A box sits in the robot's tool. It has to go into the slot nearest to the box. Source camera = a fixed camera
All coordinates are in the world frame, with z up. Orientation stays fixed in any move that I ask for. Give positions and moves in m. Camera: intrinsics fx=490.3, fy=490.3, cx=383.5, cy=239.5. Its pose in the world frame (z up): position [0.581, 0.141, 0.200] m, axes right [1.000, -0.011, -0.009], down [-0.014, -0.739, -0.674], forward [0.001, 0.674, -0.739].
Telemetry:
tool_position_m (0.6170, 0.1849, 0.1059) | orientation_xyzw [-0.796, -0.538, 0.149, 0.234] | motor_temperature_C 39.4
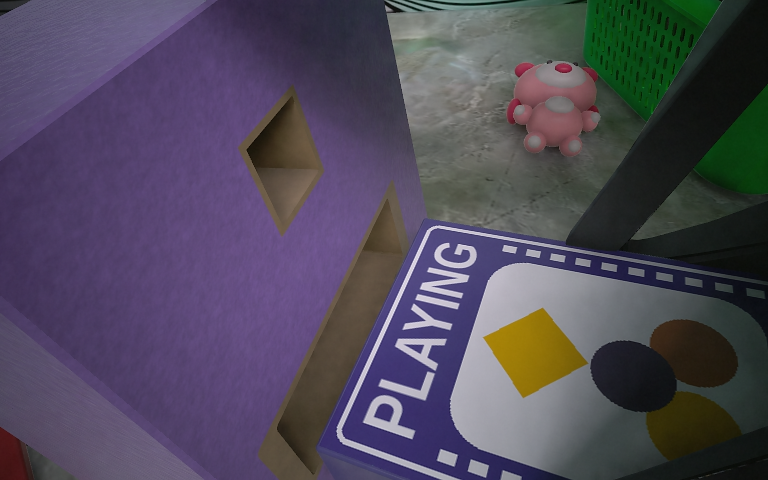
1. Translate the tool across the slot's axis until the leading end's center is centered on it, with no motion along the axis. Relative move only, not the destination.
(0.0002, 0.0017, 0.0018)
